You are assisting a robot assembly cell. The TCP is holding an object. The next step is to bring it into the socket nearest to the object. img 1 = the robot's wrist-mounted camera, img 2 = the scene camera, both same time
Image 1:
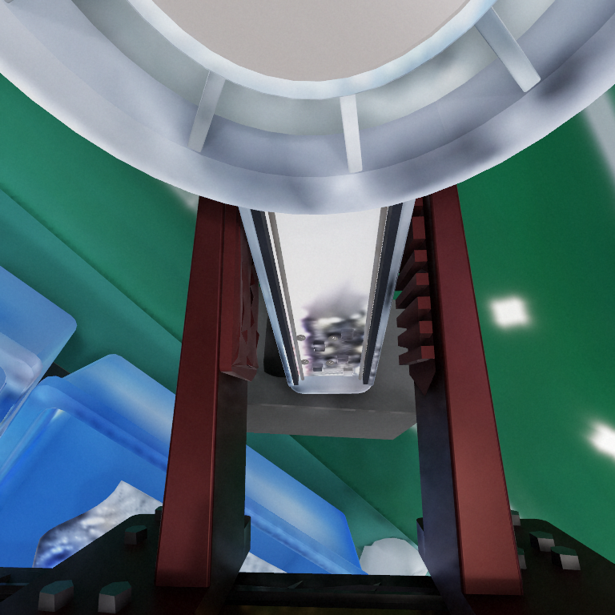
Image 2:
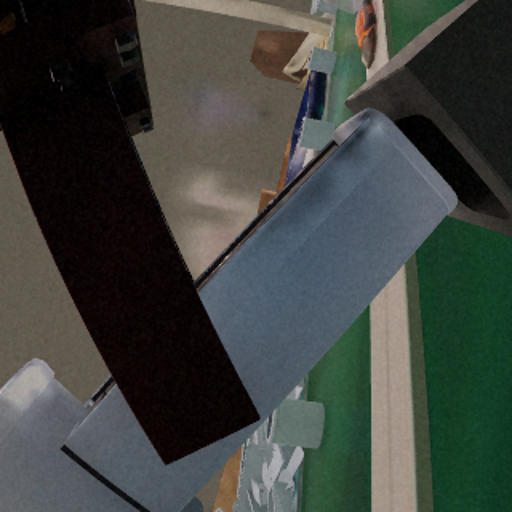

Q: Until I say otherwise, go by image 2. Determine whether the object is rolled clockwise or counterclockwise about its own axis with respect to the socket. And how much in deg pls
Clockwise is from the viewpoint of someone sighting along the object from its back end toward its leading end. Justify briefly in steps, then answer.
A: Across its leading end, its midline runs from x=353, y=115 to x=437, y=207
Matched to the socket, that would run from x=353, y=115 to x=437, y=207
So it's rolled about 0°
Answer: 0°

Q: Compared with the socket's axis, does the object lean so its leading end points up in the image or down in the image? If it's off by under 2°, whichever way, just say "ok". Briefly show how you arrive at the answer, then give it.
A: Leading end at x=396, y=162
50 mm back along its center line: x=261, y=308
If it were straight, that would be at x=256, y=298
The difference has a component of 11.1 px down in the image
At about 4.07 px/mm, that's 11.1 / 4.07 = 2.7 mm
Its back end leans asin(2.7 / 50) = 3° that way, so its leading end points up in the image
Answer: Up

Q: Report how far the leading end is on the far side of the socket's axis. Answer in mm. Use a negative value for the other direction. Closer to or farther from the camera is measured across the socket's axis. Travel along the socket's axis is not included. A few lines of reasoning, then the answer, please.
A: Image 2: leading end at x=396, y=162, socket at x=449, y=167
Image 1: leading end at x=329, y=352, socket at x=304, y=339
Let g be the gap along the axis, d the offset away from image 2's camera, and s the offset downward in image 2
s ≈ -10.1 mm
In image 2 it looks 8.5 mm out along the axis: 0.97 g + 0.24 d + 0.01 s = 8.5
In image 1 it looks 10.6 mm across the axis (right is positive): 0.89 d - 0.46 s = 10.6
Solving: g = 7.2 mm, d = 6.7 mm
Answer: 6.7

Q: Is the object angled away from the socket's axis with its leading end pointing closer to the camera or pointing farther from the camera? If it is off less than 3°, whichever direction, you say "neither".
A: Farther
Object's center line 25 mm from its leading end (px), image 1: x=329, y=317
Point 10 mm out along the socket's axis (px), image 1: x=307, y=327
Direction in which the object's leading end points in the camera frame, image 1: [0.06, 0.55, 0.83]
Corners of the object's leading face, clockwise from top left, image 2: x=335, y=127, x=375, y=101, x=467, y=203, x=413, y=209
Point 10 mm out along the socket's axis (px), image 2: x=420, y=195
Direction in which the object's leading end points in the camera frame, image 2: [0.66, -0.72, 0.22]
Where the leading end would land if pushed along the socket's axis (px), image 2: x=416, y=143
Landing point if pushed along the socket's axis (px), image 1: x=326, y=360

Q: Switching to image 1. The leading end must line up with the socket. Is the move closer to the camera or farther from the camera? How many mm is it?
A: 5.2 mm farther
